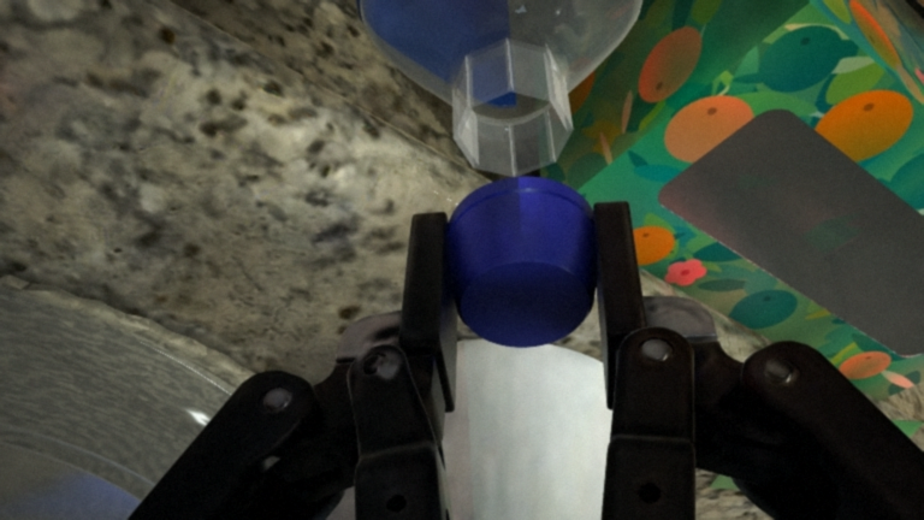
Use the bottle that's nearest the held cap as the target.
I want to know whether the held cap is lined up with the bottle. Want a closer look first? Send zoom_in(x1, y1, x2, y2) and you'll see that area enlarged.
zoom_in(390, 0, 710, 320)
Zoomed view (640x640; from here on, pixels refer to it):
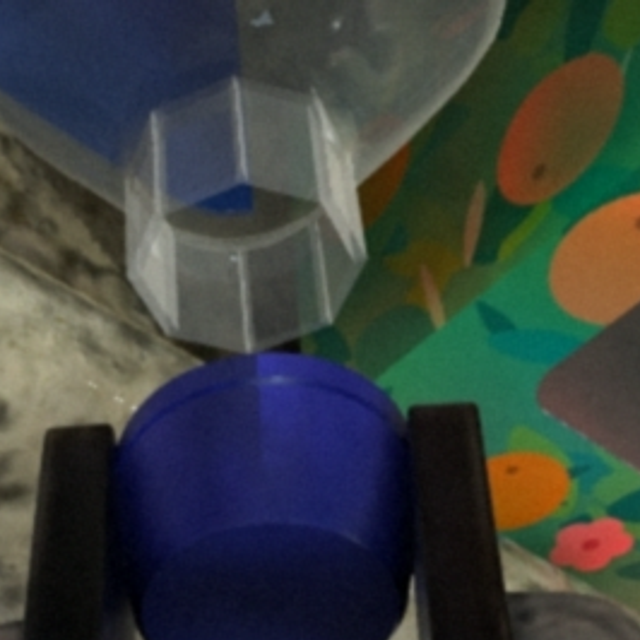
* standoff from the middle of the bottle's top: 19.4 mm
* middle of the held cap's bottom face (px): [263, 461]
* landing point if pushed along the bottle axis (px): [252, 335]
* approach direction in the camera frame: [-0.02, -0.76, 0.66]
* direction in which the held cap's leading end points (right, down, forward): [0.02, -0.71, 0.71]
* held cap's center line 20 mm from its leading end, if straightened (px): [276, 610]
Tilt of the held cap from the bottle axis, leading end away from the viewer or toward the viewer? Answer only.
away
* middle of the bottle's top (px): [245, 268]
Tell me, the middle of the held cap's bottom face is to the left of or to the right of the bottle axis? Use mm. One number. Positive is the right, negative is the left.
0.1
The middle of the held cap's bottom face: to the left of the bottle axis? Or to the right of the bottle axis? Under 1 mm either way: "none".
none
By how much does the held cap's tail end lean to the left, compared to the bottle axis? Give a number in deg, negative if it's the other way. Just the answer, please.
1.6
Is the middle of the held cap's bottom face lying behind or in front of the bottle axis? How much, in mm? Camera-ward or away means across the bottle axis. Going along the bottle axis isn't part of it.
behind, 10.1 mm
